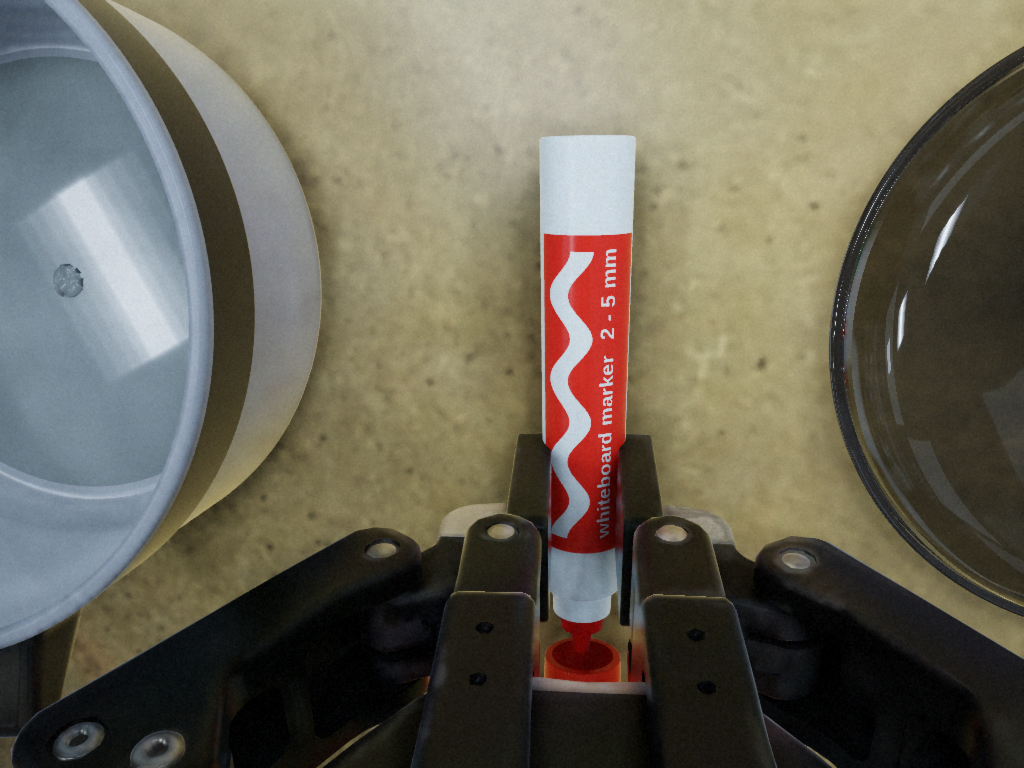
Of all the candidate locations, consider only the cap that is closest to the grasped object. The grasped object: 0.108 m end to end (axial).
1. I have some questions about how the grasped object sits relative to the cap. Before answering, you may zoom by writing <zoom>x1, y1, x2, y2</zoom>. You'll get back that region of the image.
<zoom>480, 520, 700, 740</zoom>
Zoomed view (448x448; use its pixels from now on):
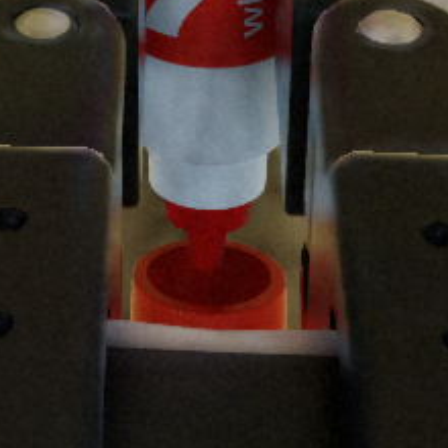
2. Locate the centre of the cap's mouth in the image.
x=208, y=274
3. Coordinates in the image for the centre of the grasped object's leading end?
x=206, y=262
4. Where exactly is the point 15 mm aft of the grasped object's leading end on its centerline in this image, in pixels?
x=207, y=136
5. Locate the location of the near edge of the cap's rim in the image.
x=208, y=306
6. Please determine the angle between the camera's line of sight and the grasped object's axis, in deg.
58
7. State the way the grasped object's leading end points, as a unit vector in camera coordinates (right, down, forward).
[0.01, 0.97, 0.25]
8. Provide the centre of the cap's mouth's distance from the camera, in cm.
19.1 cm
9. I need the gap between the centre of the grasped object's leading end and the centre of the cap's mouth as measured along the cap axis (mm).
1
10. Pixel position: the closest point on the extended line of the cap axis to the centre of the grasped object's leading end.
x=208, y=269
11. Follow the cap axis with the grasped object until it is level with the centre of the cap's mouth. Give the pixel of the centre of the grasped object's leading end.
x=206, y=266
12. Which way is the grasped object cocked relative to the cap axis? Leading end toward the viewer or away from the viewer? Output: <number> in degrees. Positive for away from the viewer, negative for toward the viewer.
4
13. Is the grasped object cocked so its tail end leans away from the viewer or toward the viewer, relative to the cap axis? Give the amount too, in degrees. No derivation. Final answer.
4° toward
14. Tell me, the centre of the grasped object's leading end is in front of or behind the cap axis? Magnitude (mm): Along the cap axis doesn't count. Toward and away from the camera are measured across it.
2 mm behind
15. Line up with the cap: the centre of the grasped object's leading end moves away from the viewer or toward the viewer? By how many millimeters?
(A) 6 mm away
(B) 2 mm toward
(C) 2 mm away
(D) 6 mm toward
B
